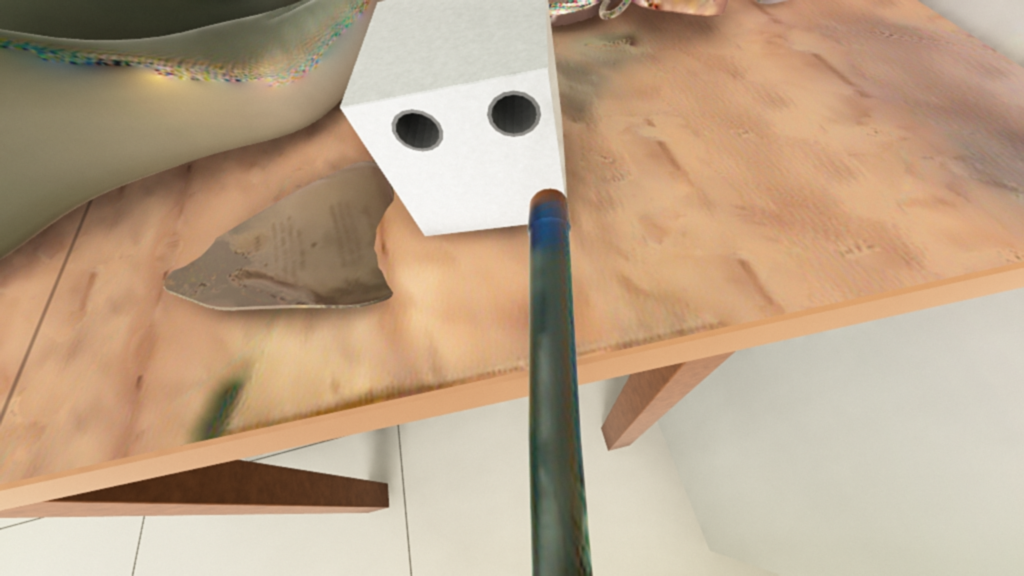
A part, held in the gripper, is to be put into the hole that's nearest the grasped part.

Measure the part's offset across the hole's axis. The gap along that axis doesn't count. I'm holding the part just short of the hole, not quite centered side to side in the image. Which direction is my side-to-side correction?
Leftward.
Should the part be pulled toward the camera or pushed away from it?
pushed
